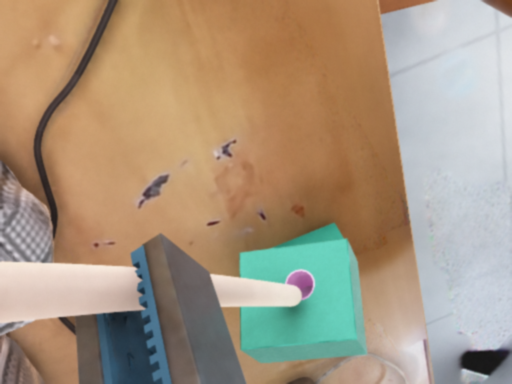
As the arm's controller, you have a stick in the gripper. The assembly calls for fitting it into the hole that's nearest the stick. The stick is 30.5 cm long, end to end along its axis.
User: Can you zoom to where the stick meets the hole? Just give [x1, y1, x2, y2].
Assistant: [240, 250, 340, 350]
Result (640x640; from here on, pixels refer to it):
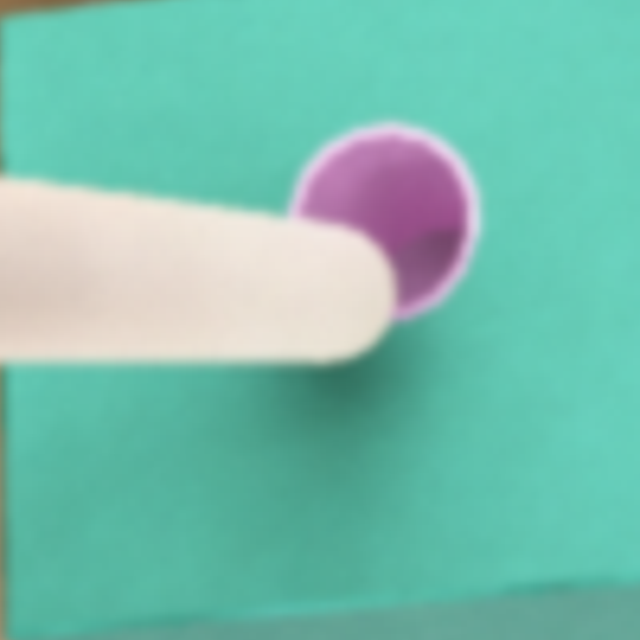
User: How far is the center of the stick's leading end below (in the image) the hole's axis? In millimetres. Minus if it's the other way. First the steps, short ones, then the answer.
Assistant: Leading end at (329, 292), hole at (381, 223)
Gap along the axis ≈ 11.0 mm
Pushed straight in, it lands at (362, 329)
Its miss has a component of 104.5 px down in the image
Scale that way ≈ 11.71 px/mm
Offset = 104.5 / 11.71 = 8.9 mm
=> 8.9
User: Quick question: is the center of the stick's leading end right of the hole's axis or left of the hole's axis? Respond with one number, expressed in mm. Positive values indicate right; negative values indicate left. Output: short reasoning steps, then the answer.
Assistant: Leading end at (329, 292), hole at (381, 223)
Gap along the axis ≈ 11.0 mm
Pushed straight in, it lands at (362, 329)
Its miss has a component of 22.9 px left
Scale that way ≈ 11.8 px/mm
Offset = 22.9 / 11.8 = 1.9 mm
=> -1.9
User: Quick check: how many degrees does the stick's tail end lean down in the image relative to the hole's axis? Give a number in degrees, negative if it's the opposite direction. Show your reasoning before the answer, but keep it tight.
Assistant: Leading end at (329, 292)
50 mm back along its center line: (152, 300)
If it were straight, that would be at (154, 89)
The difference has a component of 200.7 px down in the image
At about 14.06 px/mm, that's 200.7 / 14.06 = 14.3 mm
Its tail end leans asin(14.3 / 50) = 17° that way, so its leading end points up in the image
=> 17
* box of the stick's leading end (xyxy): [264, 223, 396, 361]
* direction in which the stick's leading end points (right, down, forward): [0.30, 0.15, 0.94]
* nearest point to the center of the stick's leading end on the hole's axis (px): (350, 183)
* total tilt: 17°
